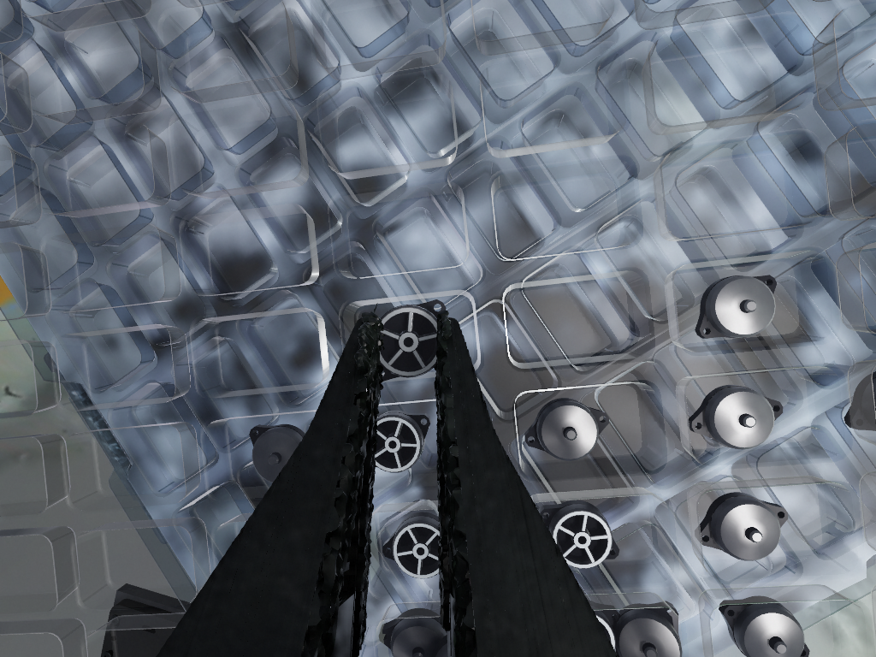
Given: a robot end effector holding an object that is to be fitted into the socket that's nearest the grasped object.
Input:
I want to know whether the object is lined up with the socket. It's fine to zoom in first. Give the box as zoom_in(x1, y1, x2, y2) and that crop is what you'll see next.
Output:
zoom_in(280, 210, 530, 460)
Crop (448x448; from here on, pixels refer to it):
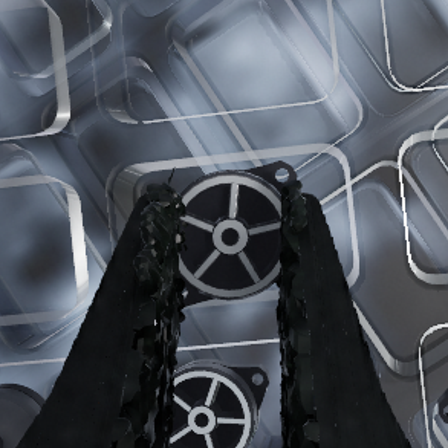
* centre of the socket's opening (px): (233, 228)
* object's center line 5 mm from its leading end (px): (230, 235)
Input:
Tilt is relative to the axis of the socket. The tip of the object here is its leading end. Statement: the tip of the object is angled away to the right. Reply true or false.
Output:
false
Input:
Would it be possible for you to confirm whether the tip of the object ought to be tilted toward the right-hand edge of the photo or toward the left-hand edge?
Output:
It ought to be tilted toward the right-hand edge.
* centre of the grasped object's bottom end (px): (231, 232)
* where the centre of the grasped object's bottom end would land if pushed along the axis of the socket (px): (245, 229)
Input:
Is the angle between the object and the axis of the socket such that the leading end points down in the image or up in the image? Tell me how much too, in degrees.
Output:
up, 3°
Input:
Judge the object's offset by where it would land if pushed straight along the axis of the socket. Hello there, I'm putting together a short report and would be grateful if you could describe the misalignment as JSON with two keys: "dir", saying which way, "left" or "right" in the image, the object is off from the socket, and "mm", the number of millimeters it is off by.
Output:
{"dir": "right", "mm": 2}
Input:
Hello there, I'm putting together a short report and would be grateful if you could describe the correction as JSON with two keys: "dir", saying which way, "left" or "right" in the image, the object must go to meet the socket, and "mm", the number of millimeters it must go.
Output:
{"dir": "left", "mm": 2}
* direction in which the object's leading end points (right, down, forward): [-0.03, -0.06, 1.00]
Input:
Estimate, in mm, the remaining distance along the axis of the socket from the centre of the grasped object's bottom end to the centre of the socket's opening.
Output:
Hard to tell when looking along the axis: about 6 to 20 mm. A look from the side would settle it.
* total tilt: 8°
